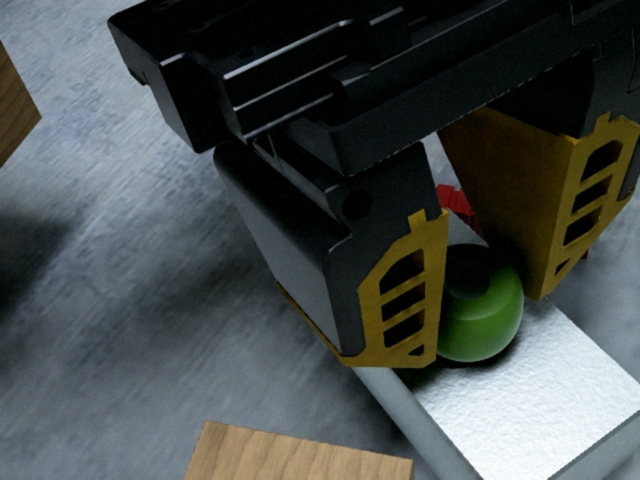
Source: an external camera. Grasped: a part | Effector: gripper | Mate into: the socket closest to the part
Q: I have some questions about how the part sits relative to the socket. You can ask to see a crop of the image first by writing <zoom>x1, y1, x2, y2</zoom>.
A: <zoom>370, 200, 620, 450</zoom>
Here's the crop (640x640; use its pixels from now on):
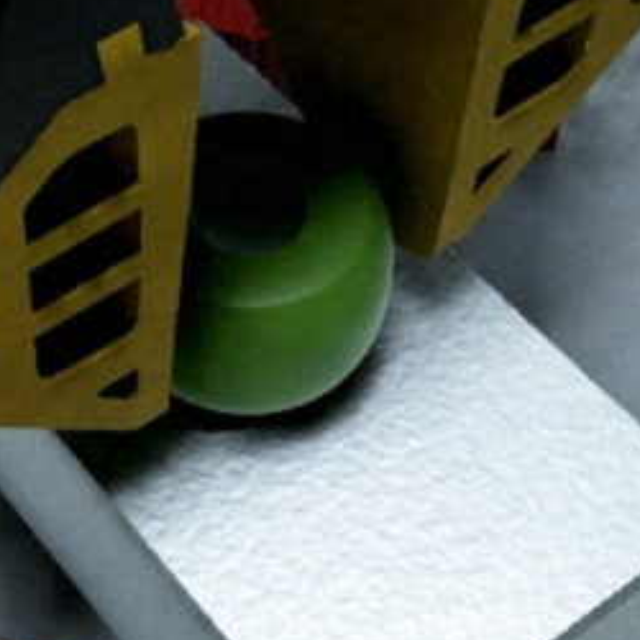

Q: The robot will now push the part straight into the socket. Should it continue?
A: No. Move the part 3.5 mm left and 4.1 mm to the far side. Then slide it straight in.
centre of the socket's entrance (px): (209, 303)
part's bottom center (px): (242, 313)
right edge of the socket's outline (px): (358, 310)
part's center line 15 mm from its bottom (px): (246, 233)
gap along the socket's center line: 4.8 mm
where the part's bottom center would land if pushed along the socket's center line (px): (241, 337)
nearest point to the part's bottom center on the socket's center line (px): (209, 279)
